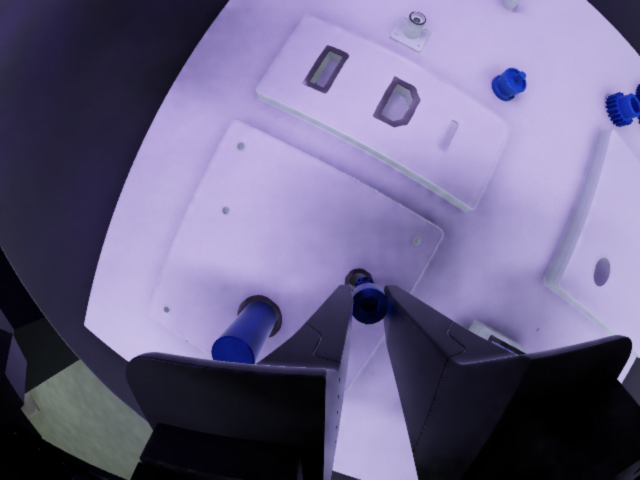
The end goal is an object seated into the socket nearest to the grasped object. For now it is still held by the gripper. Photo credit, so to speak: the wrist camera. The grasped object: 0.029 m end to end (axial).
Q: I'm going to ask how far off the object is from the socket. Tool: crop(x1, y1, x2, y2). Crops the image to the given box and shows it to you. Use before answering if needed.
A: crop(320, 220, 420, 320)
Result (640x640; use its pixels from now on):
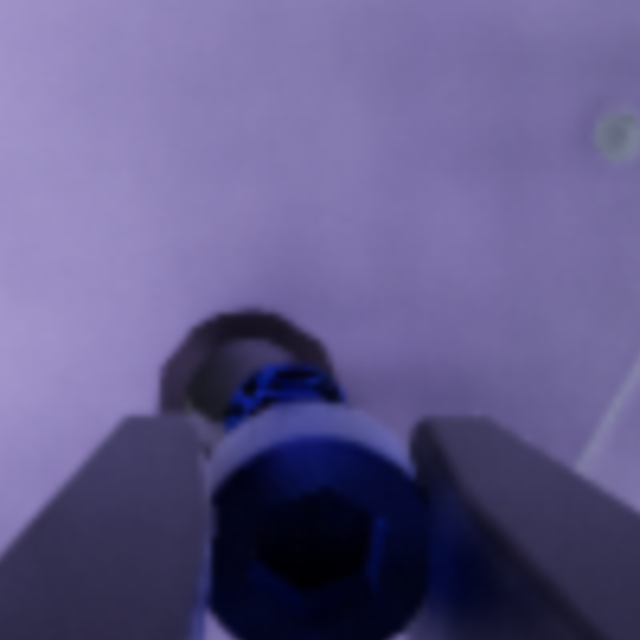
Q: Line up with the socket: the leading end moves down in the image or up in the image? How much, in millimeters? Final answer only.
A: Down, 1 mm
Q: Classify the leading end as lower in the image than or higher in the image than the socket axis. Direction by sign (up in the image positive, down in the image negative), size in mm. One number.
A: +1
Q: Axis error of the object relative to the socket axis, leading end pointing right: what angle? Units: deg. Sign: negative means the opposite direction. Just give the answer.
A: +3.1
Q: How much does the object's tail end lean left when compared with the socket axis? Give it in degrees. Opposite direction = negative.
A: +3.1
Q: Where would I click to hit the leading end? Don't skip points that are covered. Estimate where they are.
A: (288, 421)
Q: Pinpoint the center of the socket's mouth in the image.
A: (248, 401)
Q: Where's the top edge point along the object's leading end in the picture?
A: (290, 359)
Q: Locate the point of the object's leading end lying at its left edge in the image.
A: (224, 420)
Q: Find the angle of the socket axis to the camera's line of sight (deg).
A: 14.4°
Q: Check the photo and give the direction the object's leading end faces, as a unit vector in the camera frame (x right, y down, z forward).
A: [0.10, -0.10, 0.99]
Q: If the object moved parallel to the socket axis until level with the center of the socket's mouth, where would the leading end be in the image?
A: (277, 392)
